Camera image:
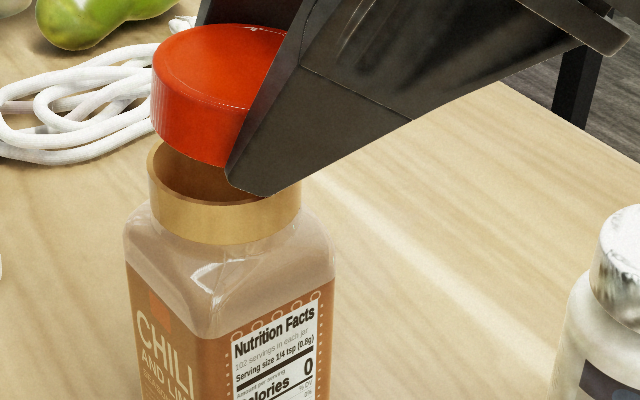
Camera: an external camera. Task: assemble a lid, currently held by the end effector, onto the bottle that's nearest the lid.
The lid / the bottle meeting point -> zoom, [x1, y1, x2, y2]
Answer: [100, 0, 430, 330]
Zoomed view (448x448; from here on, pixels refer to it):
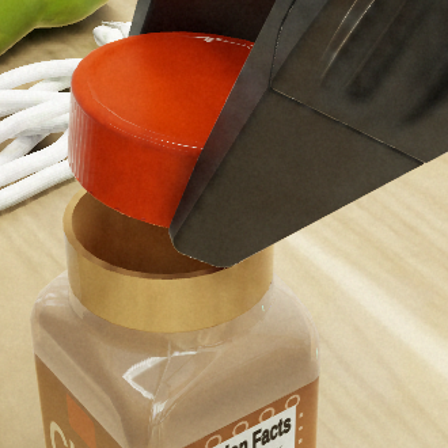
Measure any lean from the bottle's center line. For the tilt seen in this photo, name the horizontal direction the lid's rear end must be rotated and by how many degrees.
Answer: Left, 7°
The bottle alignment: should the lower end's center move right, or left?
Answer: left
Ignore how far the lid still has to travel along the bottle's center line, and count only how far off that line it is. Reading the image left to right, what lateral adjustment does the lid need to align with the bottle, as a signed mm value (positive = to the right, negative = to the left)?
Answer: -6 mm
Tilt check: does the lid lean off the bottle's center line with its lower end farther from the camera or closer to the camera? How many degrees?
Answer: closer, 1 degree
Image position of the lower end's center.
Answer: (199, 163)
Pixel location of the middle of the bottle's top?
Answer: (167, 216)
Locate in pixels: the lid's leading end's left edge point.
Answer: (67, 153)
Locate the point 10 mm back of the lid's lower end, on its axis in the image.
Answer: (205, 110)
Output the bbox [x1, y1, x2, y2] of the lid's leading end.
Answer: [67, 102, 327, 234]
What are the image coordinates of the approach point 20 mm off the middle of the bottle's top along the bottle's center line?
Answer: (163, 113)
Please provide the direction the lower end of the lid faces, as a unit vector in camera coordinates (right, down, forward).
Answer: [-0.14, 0.82, 0.55]
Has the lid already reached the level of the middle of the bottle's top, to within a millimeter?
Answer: no
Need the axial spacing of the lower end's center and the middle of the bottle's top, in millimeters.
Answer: 10 mm
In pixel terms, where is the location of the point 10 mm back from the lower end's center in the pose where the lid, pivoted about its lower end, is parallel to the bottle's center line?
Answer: (197, 110)
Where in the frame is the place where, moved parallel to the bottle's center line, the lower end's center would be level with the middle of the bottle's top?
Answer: (200, 215)
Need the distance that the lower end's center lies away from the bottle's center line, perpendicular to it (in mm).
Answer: 6 mm
